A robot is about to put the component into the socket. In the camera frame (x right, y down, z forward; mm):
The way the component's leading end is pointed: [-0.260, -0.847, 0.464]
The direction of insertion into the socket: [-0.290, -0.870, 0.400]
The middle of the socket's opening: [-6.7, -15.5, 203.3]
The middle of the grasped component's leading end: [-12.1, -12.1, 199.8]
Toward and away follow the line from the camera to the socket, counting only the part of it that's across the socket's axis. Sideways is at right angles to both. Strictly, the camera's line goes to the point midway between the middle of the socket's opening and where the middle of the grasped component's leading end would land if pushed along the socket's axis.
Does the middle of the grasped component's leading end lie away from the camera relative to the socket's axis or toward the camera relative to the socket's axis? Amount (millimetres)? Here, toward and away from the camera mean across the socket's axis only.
toward, 2.5 mm
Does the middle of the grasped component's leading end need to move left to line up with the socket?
no
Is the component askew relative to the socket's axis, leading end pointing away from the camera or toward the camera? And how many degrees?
away, 4.1°
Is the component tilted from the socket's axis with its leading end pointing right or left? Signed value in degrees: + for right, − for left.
1.3
